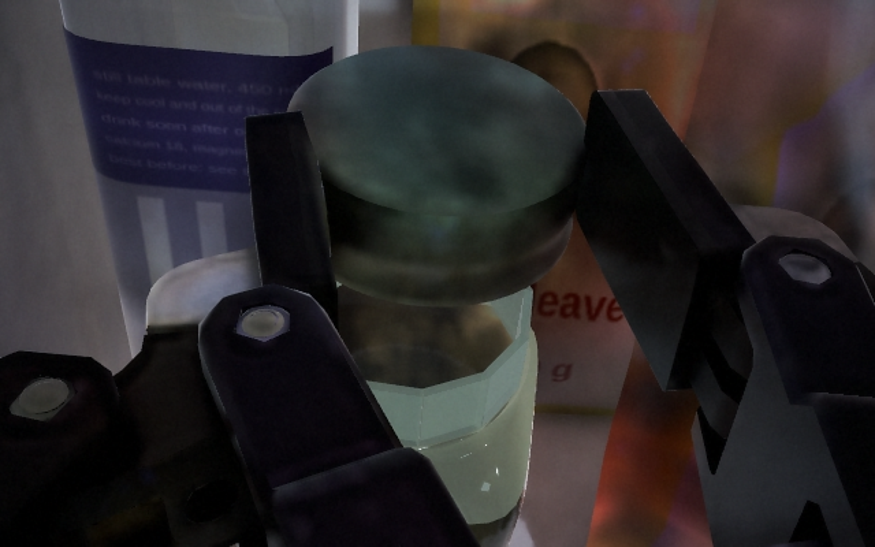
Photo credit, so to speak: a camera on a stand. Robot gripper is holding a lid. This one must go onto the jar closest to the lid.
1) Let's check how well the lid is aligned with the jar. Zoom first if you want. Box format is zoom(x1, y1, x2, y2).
zoom(160, 87, 620, 547)
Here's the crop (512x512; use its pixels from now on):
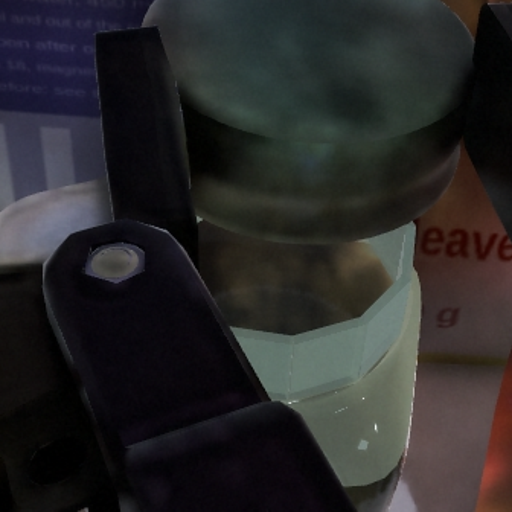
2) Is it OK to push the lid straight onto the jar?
Not yet. Tilt the lid's upper end 3° closer to the camera, pivoting on its lower end. Move the lid 2.1 mm left and 9.3 mm closer to the camera. Then guide it straight on.
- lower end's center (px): (298, 133)
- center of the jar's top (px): (276, 232)
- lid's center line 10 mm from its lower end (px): (305, 72)
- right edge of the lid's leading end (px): (461, 148)
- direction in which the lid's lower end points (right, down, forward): [-0.09, 0.75, 0.65]
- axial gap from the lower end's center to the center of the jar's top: 10.3 mm
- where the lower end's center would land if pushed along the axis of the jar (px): (294, 187)
